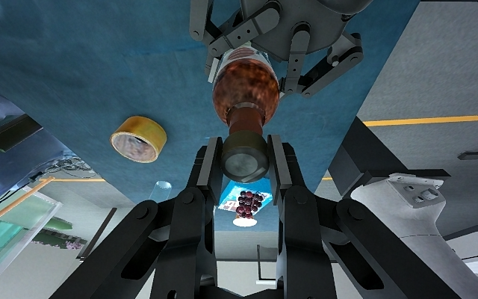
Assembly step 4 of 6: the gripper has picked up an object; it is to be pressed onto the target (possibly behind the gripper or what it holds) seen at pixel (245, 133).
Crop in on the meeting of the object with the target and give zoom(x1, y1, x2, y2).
zoom(180, 80, 280, 180)
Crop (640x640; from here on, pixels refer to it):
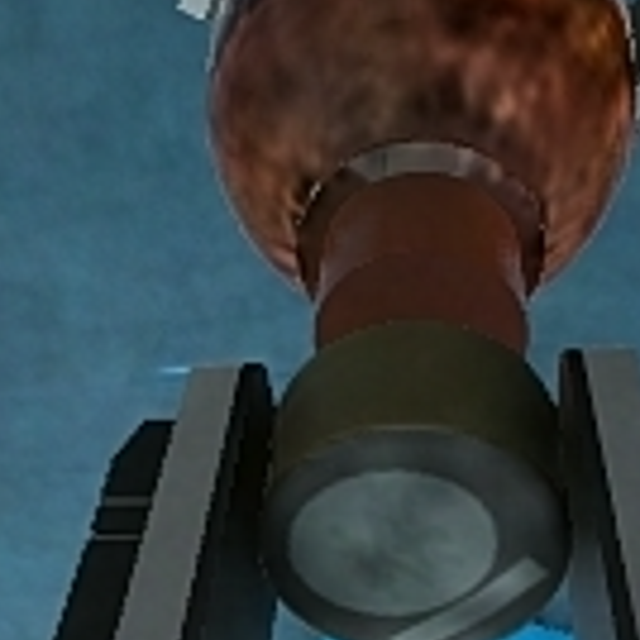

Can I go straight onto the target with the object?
No. Swing the object's tail end 10 deg to the far side, pivoting on its leading end. Shift the object 2.5 mm to the near side. Then guide it straight on.

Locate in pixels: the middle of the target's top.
(420, 341)

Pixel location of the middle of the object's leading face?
(416, 446)

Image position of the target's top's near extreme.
(420, 248)

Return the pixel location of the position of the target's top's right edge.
(529, 340)

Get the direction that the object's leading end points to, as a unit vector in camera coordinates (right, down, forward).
[0.04, -0.57, 0.82]

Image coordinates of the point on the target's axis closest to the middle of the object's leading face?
(421, 429)

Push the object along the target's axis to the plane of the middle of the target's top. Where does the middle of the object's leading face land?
(415, 358)
